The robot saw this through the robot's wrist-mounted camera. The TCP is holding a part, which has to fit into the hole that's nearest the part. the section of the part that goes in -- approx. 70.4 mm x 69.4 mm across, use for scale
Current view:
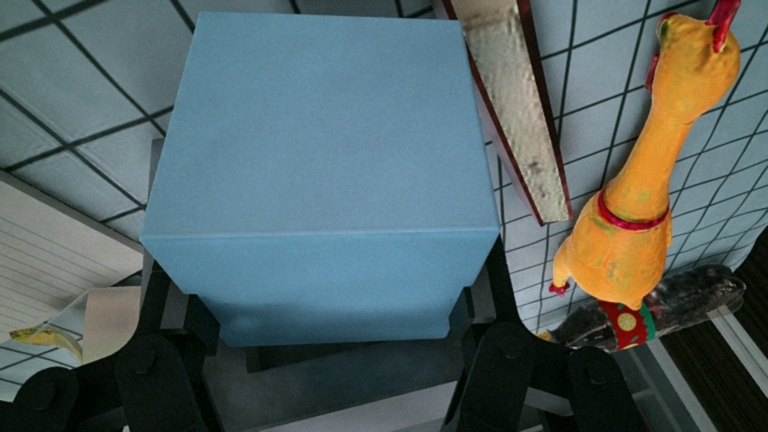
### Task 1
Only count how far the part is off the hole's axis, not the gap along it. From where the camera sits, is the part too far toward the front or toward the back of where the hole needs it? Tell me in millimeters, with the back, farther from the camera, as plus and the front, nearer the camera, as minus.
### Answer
+1 mm
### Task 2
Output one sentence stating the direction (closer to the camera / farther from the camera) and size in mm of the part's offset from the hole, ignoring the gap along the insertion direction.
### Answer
The part is 1 mm farther from the camera.
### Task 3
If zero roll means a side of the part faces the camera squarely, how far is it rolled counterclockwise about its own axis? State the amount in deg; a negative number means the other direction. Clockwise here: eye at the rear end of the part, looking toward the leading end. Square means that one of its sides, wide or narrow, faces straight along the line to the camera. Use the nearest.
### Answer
-4
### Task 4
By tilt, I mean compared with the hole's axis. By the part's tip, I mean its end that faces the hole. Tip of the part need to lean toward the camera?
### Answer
Yes
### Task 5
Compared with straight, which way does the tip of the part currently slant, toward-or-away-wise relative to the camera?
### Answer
Away from the camera
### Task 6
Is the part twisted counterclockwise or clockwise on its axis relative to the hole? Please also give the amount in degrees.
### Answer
clockwise, 11°
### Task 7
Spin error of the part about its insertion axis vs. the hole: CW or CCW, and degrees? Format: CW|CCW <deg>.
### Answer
CW 11
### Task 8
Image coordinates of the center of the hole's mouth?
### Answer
(338, 258)
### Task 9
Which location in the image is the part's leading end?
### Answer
(339, 250)
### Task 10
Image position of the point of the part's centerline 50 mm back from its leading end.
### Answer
(332, 162)
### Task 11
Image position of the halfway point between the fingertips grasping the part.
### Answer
(335, 217)
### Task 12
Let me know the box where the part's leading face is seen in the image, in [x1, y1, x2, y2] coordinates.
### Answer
[227, 174, 445, 348]
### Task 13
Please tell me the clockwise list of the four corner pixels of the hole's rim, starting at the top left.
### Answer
(234, 202), (404, 174), (461, 324), (247, 374)
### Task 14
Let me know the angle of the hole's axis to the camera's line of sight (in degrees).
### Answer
32°
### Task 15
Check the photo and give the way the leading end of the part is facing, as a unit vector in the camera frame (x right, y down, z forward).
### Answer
[-0.05, 0.54, 0.84]
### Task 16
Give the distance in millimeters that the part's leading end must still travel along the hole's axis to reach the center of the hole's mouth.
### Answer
4 mm
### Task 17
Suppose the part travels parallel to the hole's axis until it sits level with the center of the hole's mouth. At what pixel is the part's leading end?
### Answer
(339, 256)
